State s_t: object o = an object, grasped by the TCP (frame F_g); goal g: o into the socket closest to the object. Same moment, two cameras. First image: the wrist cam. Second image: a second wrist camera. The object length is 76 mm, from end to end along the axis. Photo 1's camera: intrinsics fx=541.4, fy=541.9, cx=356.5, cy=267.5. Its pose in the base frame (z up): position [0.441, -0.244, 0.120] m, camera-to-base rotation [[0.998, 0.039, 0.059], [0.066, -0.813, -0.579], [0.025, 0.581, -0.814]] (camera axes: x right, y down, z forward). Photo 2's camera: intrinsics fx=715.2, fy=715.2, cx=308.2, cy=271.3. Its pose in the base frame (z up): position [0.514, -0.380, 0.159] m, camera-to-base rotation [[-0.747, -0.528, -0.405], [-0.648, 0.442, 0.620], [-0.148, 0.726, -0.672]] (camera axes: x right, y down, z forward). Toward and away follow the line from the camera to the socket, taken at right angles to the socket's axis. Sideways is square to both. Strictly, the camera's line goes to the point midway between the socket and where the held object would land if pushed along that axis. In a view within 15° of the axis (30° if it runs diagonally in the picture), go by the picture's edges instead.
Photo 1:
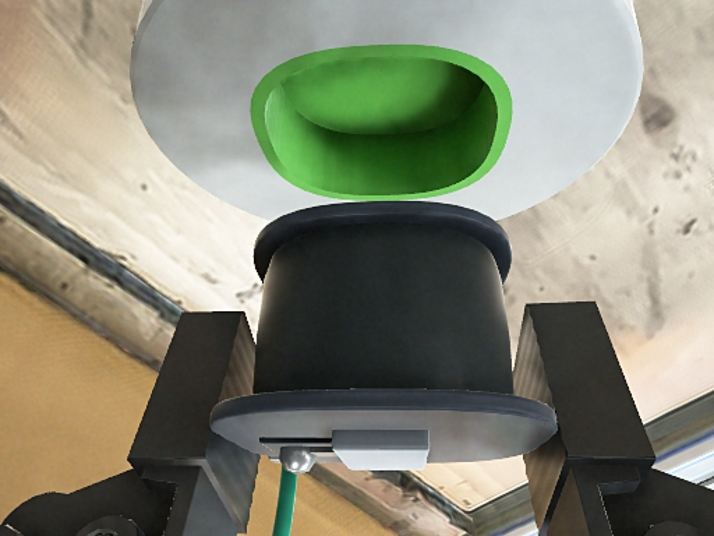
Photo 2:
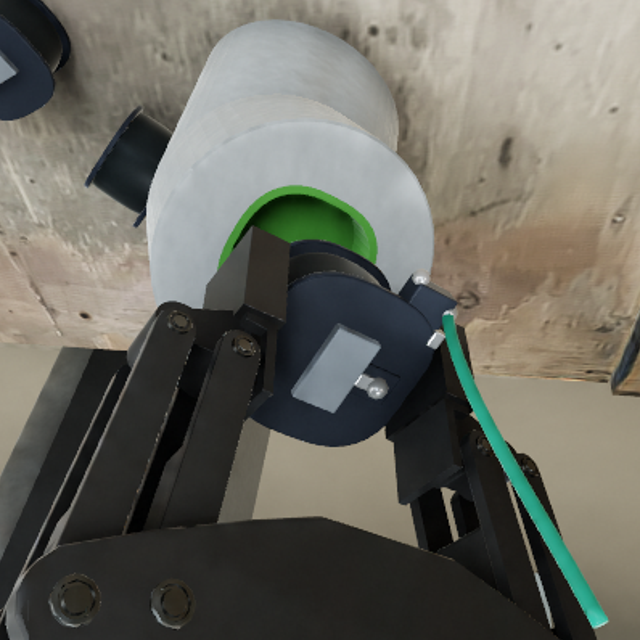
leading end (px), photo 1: (382, 267)
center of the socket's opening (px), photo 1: (380, 139)
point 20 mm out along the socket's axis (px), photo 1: (379, 265)
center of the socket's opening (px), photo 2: (298, 264)
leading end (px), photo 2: (313, 310)
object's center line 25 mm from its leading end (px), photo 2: (339, 377)
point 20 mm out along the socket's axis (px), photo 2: (319, 299)
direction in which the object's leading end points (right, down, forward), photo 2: [-0.18, -0.44, 0.88]
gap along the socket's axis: 2.12 cm
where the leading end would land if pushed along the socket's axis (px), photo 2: (292, 272)
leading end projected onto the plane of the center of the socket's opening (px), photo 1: (382, 129)
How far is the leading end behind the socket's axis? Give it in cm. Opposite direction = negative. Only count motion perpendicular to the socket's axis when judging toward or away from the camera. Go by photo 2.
0.09
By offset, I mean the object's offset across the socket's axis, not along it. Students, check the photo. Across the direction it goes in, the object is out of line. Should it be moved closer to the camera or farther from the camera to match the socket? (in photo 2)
Closer
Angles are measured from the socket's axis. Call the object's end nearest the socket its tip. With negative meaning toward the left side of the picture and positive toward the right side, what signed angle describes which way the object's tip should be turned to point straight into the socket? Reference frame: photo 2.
-4°
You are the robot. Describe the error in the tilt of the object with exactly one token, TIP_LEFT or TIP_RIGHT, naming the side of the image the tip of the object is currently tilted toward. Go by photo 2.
TIP_RIGHT
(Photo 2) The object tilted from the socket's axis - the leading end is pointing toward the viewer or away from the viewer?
toward
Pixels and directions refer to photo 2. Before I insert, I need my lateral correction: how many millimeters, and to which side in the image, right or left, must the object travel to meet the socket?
2.2 mm, right
